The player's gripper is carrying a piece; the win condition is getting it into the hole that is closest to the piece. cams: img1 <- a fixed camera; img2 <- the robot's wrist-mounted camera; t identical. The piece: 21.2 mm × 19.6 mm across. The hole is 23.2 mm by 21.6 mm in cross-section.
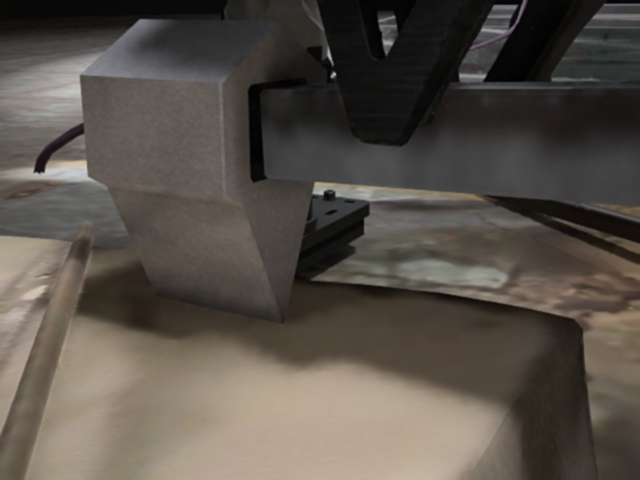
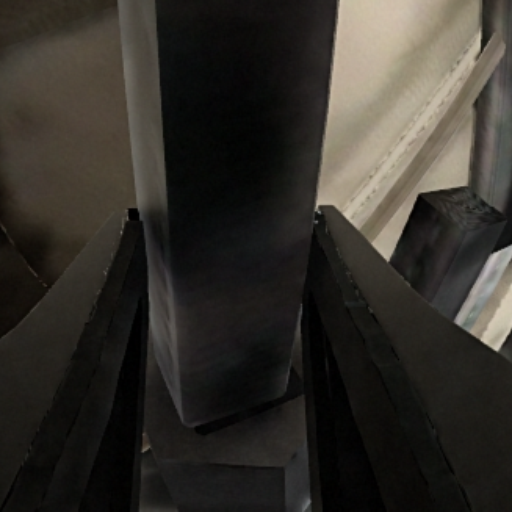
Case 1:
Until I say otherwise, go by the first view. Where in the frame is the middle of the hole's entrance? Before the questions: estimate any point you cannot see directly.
[279, 128]
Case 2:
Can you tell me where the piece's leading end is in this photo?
[292, 129]
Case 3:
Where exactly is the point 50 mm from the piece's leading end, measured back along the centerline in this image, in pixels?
[490, 136]
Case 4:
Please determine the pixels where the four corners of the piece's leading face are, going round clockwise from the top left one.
[259, 90], [318, 83], [322, 165], [264, 178]
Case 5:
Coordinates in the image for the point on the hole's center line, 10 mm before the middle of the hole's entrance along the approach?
[316, 131]
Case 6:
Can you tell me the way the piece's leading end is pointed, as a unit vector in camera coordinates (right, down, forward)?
[-0.79, -0.10, 0.60]
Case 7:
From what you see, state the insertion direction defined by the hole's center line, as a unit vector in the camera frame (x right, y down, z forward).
[-0.84, -0.14, 0.52]
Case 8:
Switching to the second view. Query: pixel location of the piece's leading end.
[219, 373]
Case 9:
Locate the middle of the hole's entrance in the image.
[232, 374]
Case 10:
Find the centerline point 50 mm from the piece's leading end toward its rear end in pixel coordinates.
[221, 191]
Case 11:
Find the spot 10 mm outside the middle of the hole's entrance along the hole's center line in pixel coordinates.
[228, 347]
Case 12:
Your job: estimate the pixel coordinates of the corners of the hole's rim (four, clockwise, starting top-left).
[161, 356], [262, 317], [309, 392], [198, 437]
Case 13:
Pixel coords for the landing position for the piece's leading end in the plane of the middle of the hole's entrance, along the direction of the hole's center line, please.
[219, 377]
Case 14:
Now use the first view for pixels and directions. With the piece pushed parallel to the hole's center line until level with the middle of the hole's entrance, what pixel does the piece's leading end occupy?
[286, 129]
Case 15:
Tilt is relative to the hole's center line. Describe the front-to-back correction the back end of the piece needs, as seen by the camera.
Leaning away from the camera
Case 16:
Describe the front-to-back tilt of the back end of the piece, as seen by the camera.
Leaning toward the camera
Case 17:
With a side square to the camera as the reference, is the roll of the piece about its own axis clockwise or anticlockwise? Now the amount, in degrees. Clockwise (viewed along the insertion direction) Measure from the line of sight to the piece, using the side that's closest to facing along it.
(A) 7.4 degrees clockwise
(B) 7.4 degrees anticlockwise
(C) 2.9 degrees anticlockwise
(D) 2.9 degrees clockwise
B
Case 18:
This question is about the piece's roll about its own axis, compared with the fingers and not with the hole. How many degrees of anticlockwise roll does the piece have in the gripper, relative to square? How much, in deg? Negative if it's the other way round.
21.4
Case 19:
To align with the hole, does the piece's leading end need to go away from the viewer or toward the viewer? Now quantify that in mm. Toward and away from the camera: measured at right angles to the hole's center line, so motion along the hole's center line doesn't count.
Toward, 2.7 mm
